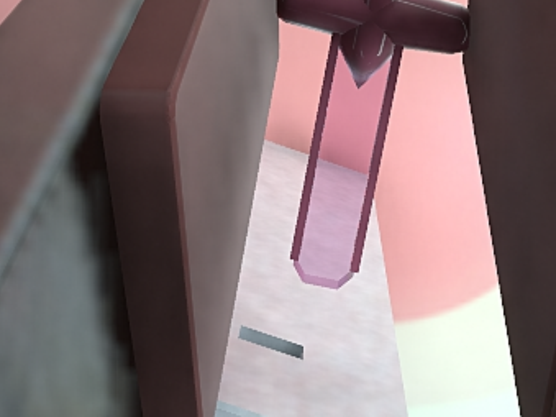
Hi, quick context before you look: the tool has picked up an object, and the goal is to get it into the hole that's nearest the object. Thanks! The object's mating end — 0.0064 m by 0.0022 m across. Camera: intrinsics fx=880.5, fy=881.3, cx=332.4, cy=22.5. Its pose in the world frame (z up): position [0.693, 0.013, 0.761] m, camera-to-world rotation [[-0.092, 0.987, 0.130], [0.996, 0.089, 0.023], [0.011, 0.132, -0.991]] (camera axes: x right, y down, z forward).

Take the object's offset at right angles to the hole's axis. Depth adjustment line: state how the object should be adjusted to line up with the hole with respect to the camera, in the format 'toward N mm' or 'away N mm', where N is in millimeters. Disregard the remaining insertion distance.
away 10 mm
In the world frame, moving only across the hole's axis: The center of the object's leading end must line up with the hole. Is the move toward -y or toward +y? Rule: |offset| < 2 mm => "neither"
neither
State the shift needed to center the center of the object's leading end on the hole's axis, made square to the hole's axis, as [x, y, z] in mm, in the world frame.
[-0.3, -1.2, -10.1]
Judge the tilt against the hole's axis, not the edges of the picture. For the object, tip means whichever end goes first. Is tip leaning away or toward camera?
away
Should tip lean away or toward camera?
toward
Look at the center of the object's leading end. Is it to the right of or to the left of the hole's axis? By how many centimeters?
0.2 cm right
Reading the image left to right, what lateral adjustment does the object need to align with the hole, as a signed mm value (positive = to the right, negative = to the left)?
-2 mm
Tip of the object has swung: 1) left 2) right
2
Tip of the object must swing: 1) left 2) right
1
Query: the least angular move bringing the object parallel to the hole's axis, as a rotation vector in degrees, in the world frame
[0, 0, -9]
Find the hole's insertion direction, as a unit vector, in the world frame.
[0.97, -0.25, 0.00]
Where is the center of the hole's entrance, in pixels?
(271,342)
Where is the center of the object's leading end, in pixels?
(320,281)
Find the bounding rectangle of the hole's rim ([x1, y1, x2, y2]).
[238, 325, 303, 359]
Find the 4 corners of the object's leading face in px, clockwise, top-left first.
(292,271), (350,283), (350,292), (290,280)
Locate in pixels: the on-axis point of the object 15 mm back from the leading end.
(350,126)
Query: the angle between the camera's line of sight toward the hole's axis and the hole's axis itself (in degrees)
63
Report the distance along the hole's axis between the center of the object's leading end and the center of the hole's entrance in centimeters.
1.2 cm
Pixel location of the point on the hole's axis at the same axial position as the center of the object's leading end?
(310,237)
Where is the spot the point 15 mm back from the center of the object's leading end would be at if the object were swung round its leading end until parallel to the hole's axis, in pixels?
(376,133)
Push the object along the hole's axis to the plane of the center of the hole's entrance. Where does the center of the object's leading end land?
(277,398)
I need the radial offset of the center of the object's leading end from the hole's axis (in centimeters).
1.0
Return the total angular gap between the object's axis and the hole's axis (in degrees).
9
